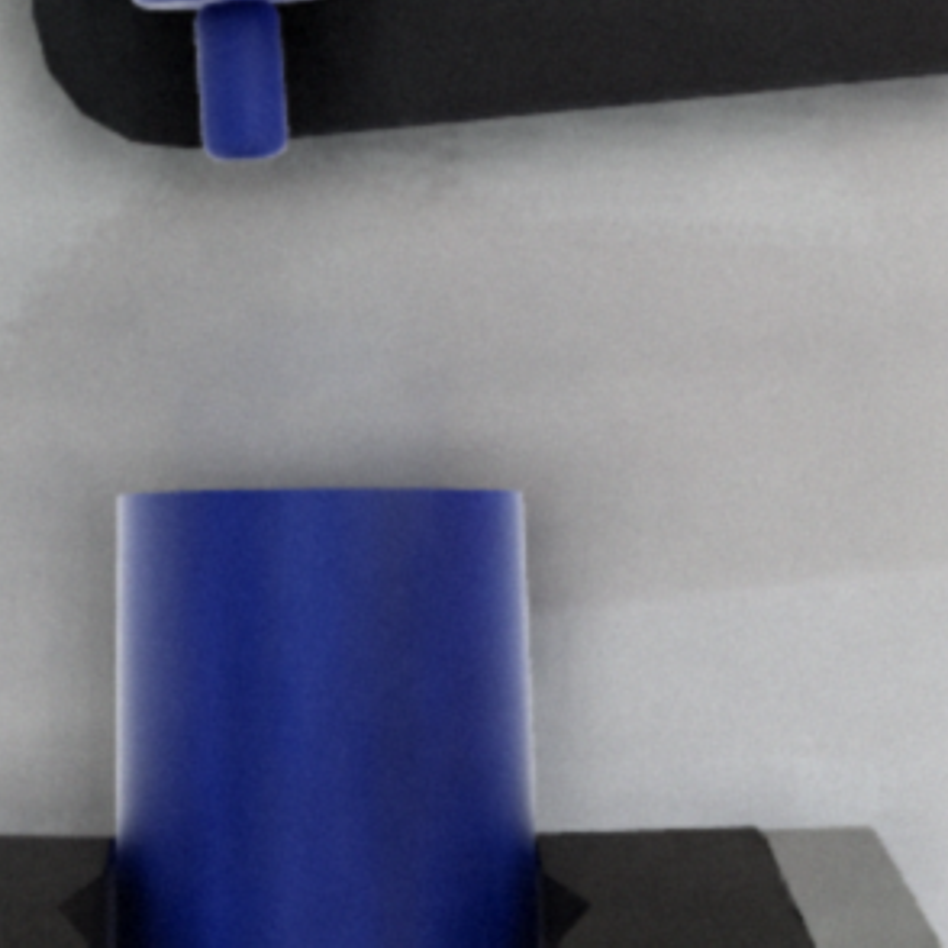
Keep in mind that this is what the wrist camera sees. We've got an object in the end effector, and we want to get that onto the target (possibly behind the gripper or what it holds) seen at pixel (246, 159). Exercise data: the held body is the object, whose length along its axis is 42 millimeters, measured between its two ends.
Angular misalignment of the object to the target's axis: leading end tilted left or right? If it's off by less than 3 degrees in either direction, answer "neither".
Right
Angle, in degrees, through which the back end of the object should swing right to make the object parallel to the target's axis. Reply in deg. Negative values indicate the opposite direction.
5
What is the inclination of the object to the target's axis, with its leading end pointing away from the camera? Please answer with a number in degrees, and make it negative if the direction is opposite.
14
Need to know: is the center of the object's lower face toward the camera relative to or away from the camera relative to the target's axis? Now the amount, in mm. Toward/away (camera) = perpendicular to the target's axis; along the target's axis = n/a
Hard to tell from this view: somewhere between 9.0 mm toward and 7.0 mm away. I'd look again from closer, or from another side.
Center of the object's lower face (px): (319, 494)
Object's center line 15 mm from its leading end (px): (326, 873)
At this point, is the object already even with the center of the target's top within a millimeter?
No
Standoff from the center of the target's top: 15.4 mm
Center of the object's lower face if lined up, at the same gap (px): (274, 481)
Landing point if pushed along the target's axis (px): (289, 158)
